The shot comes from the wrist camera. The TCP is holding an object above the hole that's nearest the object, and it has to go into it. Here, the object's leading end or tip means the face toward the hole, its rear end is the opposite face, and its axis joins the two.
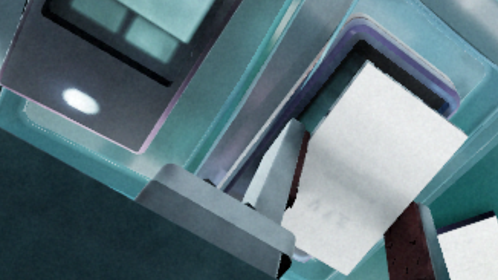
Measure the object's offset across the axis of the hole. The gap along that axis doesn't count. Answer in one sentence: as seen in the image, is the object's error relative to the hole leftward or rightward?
Its error is rightward.
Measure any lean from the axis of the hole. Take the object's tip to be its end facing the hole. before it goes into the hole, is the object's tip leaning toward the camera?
no
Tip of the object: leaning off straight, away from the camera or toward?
Away
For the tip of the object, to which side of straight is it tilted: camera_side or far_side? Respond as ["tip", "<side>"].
["tip", "far_side"]
